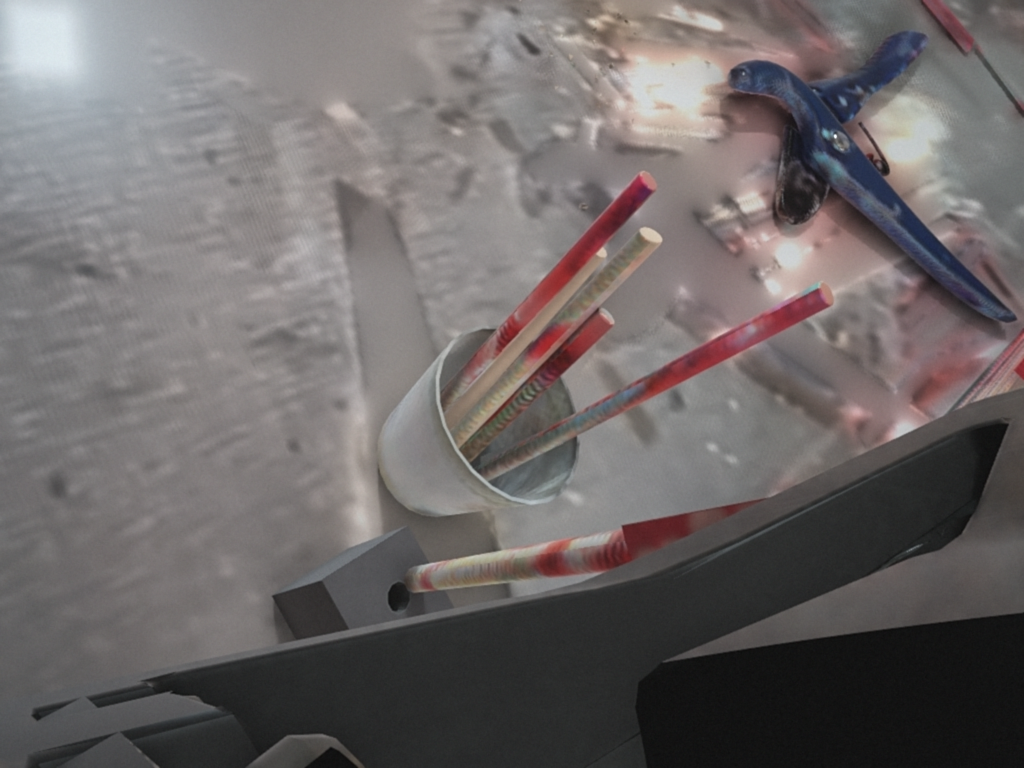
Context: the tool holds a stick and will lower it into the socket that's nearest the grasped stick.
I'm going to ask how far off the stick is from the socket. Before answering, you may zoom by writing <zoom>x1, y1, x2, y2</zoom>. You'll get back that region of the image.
<zoom>370, 520, 470, 620</zoom>
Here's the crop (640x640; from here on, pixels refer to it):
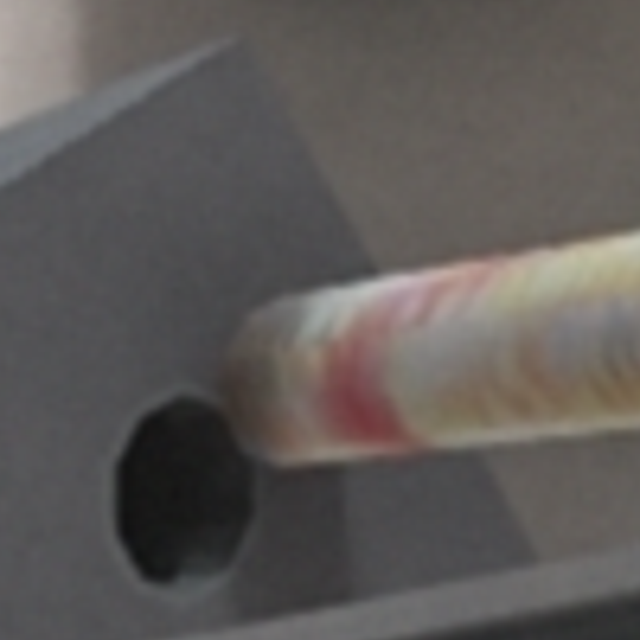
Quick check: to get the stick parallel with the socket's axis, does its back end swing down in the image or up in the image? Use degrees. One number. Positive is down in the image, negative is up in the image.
-2
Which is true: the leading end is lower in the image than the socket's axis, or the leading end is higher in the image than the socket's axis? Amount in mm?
3.0 mm higher
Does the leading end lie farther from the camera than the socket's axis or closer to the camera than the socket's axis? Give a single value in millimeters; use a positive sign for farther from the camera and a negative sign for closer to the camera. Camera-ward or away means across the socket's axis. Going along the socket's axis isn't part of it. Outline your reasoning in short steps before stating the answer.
Leading end at (274, 381), socket at (183, 493)
Gap along the axis ≈ 0.7 mm
Pushed straight in, it lands at (267, 383)
Its miss has a component of 101.8 px farther from the camera
Scale that way ≈ 27.03 px/mm
Offset = 101.8 / 27.03 = 3.8 mm
Answer: 3.8
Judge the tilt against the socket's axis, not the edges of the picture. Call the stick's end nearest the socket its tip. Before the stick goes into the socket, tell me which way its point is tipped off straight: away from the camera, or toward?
Away
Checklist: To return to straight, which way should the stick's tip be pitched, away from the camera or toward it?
The tip should be pitched 2° toward the camera.
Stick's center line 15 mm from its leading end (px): (437, 358)
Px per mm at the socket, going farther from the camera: 27.4
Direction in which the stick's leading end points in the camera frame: [-0.46, 0.26, 0.85]
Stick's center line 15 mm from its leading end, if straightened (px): (452, 339)
